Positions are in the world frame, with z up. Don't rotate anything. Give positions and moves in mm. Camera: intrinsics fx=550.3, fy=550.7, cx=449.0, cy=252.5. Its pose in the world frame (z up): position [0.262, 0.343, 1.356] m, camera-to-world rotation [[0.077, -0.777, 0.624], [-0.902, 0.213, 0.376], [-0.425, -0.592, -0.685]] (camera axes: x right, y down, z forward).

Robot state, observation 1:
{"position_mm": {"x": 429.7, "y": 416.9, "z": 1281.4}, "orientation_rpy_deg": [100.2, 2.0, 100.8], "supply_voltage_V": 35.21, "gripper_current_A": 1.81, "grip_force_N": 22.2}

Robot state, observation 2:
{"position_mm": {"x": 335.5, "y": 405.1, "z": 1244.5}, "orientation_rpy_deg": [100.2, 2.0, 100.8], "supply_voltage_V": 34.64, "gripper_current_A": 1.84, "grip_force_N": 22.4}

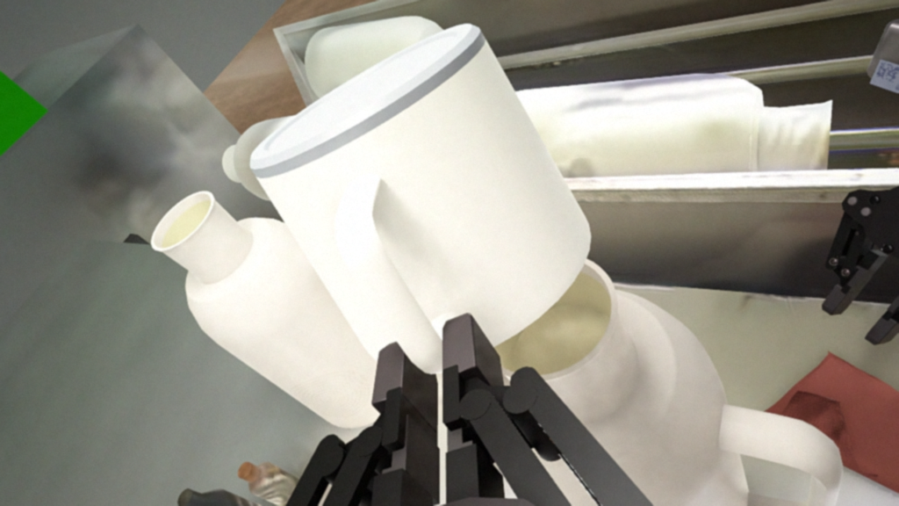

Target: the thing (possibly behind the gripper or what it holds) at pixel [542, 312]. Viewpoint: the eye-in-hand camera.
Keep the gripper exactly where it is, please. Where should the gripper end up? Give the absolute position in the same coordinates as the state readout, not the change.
{"x": 335.5, "y": 405.1, "z": 1244.5}
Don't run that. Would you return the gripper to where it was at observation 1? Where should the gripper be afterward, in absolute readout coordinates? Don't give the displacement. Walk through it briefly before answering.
Now at {"x": 335.5, "y": 405.1, "z": 1244.5}
Move by {"x": 94.2, "y": 11.8, "z": 36.9}
x: 335.5 + 94.2 = 429.7
y: 405.1 + 11.8 = 416.9
z: 1244.5 + 36.9 = 1281.4
Final answer: {"x": 429.7, "y": 416.9, "z": 1281.4}
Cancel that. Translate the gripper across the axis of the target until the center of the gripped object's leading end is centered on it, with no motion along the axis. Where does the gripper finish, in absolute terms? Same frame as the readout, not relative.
{"x": 343.5, "y": 391.7, "z": 1244.5}
